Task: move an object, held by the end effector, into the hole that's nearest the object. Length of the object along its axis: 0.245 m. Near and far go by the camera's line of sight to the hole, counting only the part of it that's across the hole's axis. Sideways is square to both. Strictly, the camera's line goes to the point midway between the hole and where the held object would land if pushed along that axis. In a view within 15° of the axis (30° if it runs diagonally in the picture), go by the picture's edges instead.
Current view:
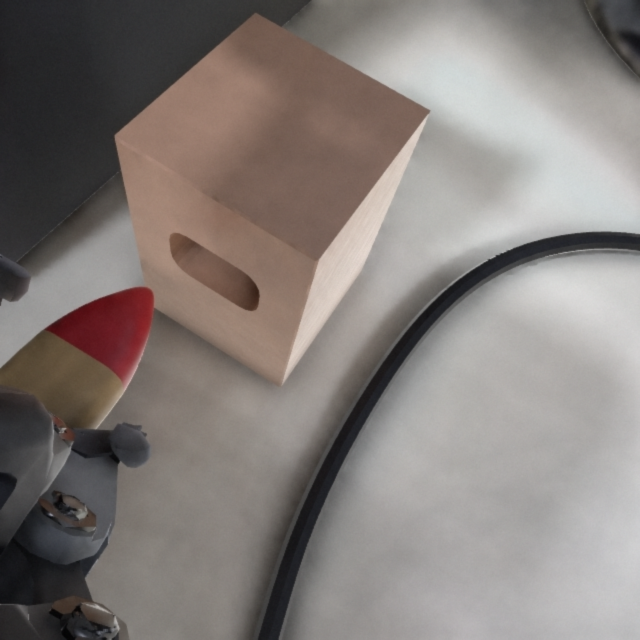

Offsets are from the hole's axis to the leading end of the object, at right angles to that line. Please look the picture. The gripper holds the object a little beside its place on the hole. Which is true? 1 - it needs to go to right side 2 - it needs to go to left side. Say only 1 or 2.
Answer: 1
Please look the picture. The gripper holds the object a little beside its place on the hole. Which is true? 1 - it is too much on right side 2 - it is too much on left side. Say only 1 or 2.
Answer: 2
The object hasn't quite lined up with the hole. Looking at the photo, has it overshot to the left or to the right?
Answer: It has overshot to the left.
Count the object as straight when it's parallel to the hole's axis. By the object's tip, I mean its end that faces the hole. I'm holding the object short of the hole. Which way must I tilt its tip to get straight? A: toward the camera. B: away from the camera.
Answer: A
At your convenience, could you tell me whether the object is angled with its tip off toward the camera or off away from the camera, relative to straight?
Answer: Away
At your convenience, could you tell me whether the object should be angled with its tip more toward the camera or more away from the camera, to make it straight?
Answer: Toward
